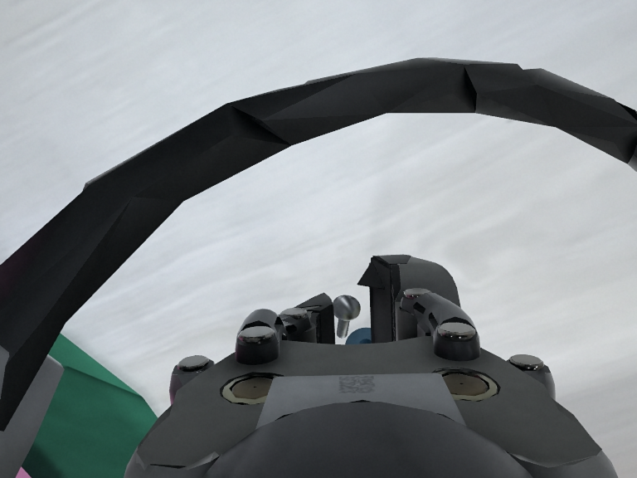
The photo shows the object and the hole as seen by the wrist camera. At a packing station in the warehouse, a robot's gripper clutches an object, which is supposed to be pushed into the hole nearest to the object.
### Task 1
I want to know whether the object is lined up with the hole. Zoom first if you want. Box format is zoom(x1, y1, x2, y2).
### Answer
zoom(300, 300, 410, 410)
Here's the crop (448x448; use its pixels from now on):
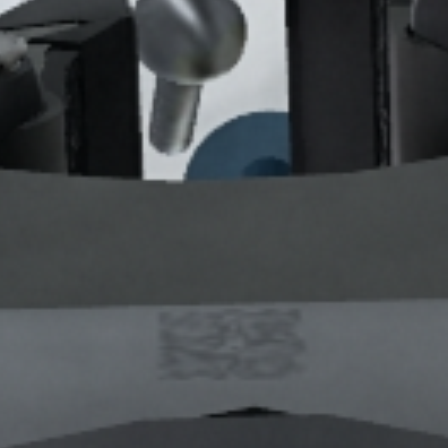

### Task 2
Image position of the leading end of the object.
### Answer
(169, 138)

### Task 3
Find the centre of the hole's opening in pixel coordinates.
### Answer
(267, 182)

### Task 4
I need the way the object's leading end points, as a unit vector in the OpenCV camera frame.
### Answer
[-0.05, 0.68, 0.74]

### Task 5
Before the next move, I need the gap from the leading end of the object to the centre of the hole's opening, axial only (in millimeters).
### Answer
14.8 mm

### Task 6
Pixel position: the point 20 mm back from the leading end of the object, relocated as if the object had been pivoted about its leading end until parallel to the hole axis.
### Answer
(142, 26)

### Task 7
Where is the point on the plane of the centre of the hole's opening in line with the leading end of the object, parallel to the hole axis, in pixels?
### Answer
(187, 210)

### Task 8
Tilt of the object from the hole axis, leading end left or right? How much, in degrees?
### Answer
left, 12 deg

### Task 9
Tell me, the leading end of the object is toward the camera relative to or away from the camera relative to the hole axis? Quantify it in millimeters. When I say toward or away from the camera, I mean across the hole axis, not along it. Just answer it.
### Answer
toward, 1.5 mm

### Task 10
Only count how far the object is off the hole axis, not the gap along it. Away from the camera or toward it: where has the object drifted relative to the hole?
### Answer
Toward it

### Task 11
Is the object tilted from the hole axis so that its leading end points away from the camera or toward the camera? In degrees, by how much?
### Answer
away, 4 deg

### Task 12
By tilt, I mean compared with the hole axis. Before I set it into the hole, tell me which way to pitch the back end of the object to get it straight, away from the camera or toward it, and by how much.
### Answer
Away from the camera by 4°
